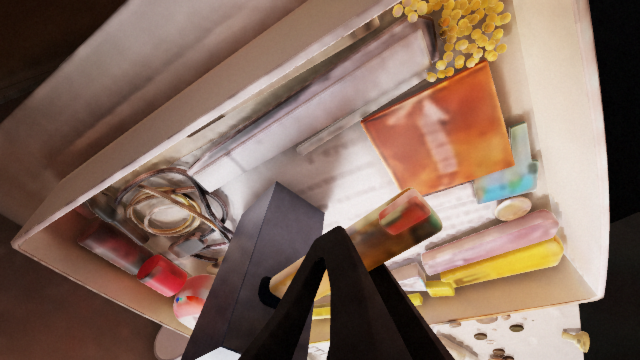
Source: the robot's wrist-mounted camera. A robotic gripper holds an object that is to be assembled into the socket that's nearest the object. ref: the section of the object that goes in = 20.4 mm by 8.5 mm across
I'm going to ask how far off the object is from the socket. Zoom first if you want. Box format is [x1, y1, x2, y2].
[170, 90, 440, 360]
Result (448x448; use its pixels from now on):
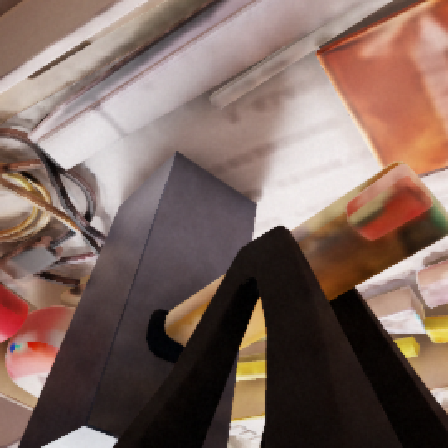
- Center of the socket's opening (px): [184, 343]
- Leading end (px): [188, 341]
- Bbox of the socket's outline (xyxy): [146, 309, 220, 377]
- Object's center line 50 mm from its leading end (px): [328, 255]
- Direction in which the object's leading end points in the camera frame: [-0.71, 0.57, 0.42]
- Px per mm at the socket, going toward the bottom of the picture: 3.5

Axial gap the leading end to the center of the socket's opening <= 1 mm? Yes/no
No
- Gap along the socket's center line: 8.2 mm
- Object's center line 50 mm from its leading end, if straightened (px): [318, 267]
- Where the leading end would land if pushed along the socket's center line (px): [172, 350]

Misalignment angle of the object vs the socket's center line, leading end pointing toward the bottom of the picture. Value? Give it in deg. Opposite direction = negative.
1

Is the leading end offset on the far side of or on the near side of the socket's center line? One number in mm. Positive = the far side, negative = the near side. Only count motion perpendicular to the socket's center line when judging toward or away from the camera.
-4.8

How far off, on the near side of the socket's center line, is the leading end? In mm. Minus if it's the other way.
4.8

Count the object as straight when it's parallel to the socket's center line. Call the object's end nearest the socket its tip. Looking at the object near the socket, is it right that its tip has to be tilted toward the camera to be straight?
No

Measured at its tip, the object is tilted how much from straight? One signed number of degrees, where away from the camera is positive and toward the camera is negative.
-8°
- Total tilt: 8 deg
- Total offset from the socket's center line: 4.8 mm
